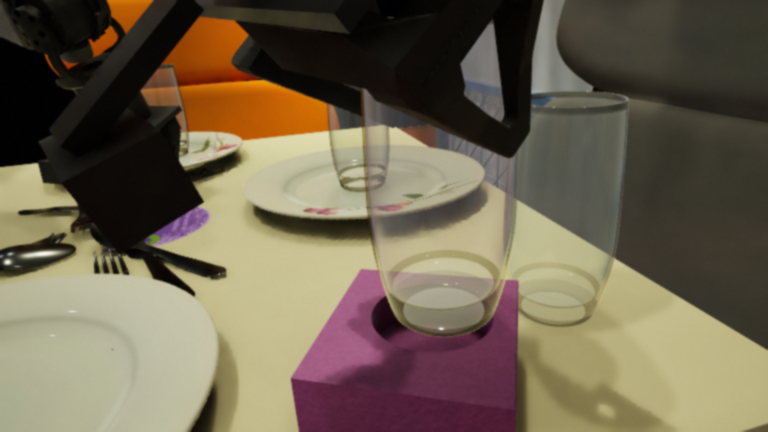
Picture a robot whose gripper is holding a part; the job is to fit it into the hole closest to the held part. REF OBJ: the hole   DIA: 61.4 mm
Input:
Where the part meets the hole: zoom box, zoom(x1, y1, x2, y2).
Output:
zoom(240, 80, 560, 400)
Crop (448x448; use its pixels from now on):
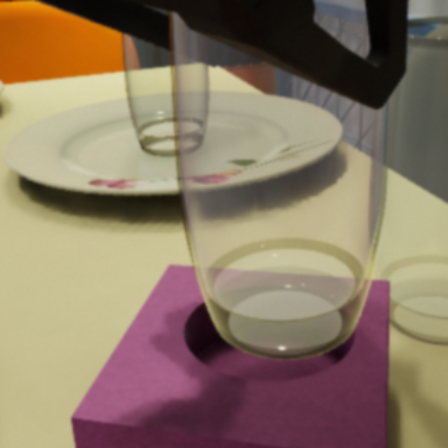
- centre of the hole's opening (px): [268, 327]
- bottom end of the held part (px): [284, 320]
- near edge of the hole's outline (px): [268, 380]
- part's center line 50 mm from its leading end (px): [281, 191]
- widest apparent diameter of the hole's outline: 171 px
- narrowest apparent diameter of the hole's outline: 95 px
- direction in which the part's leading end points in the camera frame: [0.07, 0.92, 0.39]
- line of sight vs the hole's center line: 57°
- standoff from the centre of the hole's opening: 3.9 mm
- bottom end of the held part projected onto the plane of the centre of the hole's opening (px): [284, 329]
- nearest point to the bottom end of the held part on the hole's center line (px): [268, 318]

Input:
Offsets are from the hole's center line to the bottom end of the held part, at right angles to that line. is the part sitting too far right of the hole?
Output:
yes

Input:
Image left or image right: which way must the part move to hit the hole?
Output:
Image left

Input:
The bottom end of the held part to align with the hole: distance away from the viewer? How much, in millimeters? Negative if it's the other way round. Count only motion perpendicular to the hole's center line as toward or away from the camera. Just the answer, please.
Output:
1.1

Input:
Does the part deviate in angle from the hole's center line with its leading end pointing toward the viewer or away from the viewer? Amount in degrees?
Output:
away, 1°

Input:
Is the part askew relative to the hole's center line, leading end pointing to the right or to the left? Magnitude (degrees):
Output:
right, 1°
